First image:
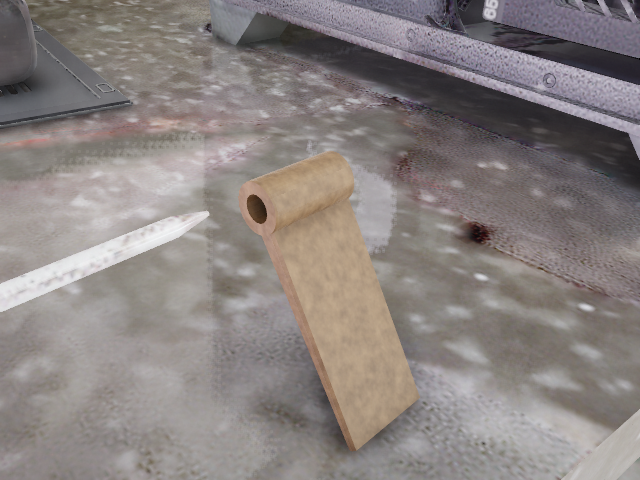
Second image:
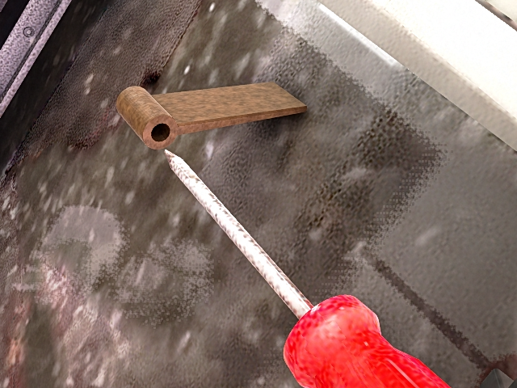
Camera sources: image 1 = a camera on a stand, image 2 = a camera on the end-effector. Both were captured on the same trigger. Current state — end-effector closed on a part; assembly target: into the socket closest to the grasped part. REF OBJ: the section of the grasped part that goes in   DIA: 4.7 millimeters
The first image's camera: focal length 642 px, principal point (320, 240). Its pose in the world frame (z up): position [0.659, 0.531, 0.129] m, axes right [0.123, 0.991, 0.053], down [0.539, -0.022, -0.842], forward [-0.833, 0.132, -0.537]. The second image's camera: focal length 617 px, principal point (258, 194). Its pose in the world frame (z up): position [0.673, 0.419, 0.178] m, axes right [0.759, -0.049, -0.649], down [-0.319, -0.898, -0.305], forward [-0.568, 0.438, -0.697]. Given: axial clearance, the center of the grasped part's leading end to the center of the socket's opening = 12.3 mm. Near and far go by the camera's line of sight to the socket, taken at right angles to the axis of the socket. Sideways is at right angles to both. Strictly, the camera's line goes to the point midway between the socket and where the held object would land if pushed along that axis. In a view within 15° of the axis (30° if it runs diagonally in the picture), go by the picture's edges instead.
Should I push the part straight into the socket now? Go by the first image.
Not yet. Shift the part 3.4 mm toward the bottom of the picture. Then guide it straight in.

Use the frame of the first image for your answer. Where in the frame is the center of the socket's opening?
(256, 209)

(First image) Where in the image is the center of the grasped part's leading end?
(207, 213)

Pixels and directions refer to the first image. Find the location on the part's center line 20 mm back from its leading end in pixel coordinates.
(127, 245)

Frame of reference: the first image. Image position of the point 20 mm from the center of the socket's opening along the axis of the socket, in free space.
(185, 239)

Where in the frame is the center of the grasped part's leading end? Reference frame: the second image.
(165, 151)

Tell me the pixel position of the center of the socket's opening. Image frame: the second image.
(160, 132)

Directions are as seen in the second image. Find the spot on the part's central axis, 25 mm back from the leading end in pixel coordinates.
(198, 189)

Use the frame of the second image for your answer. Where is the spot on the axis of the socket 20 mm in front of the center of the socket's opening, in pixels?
(184, 158)

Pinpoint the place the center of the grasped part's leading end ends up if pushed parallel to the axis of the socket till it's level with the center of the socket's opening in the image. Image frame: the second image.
(151, 135)

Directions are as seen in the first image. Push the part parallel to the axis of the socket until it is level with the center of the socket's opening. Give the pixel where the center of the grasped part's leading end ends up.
(250, 196)

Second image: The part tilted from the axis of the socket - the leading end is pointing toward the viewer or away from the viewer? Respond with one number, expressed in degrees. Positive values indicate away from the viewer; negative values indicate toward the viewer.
-1
